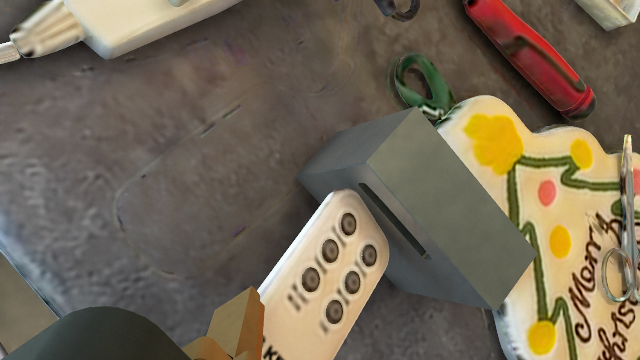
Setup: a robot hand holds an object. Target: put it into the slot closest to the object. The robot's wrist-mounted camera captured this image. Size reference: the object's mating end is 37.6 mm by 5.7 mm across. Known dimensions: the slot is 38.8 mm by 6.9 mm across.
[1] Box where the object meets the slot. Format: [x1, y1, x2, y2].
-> [220, 60, 520, 360]
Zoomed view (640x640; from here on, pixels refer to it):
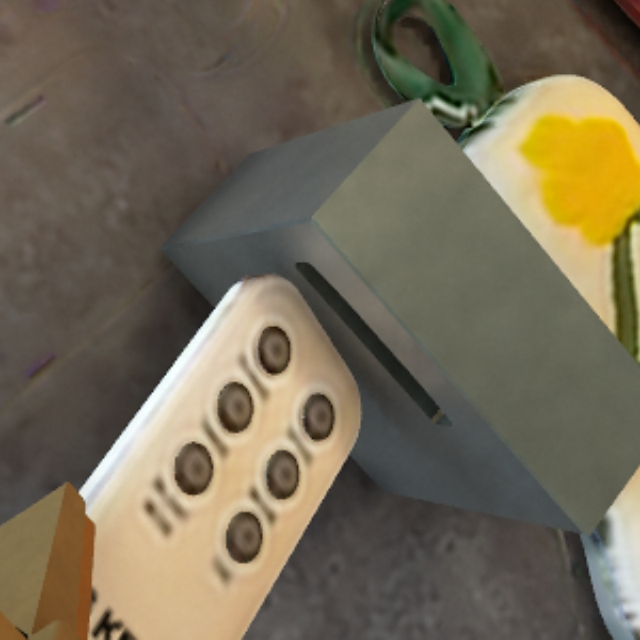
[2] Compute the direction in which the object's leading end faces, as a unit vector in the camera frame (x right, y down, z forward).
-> [0.50, -0.64, 0.58]
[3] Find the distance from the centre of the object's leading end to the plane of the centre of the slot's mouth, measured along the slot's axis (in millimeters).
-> 2 mm
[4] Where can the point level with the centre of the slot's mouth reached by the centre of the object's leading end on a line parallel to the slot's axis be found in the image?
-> (323,325)
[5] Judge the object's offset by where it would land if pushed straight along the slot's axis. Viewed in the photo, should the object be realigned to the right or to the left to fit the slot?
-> Right
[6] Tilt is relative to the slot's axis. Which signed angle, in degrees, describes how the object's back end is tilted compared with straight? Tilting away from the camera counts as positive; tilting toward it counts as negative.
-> -16°
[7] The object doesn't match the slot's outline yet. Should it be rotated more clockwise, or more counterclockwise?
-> It should be rotated more counterclockwise.
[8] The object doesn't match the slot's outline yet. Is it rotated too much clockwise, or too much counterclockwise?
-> It's rotated too much clockwise.
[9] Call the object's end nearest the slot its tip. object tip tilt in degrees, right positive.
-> -6
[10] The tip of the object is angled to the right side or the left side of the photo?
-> It is angled to the left side.
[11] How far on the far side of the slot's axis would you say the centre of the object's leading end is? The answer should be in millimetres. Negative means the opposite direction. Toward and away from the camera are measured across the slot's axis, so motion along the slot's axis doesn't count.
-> 9
